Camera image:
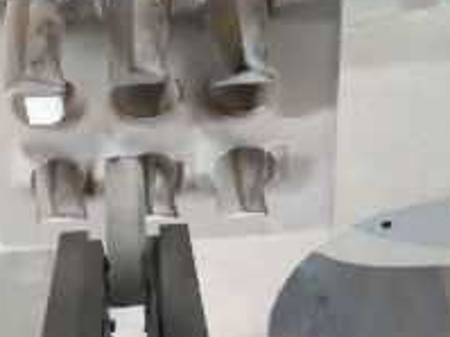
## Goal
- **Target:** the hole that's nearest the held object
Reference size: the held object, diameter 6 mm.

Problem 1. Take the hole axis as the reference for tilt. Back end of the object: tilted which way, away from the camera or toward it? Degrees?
Away from the camera, 10°
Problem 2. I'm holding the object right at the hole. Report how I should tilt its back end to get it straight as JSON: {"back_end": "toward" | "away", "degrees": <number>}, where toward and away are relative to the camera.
{"back_end": "toward", "degrees": 10}
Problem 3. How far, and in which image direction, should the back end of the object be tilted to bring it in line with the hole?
2° to the left
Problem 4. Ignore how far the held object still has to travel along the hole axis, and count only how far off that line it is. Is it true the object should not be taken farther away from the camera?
Yes
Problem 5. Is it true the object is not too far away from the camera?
No
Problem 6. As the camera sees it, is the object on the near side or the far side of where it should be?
the far side
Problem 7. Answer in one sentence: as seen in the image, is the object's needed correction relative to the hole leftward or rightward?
Its needed correction is rightward.
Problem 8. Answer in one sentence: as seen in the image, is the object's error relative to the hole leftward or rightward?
Its error is leftward.
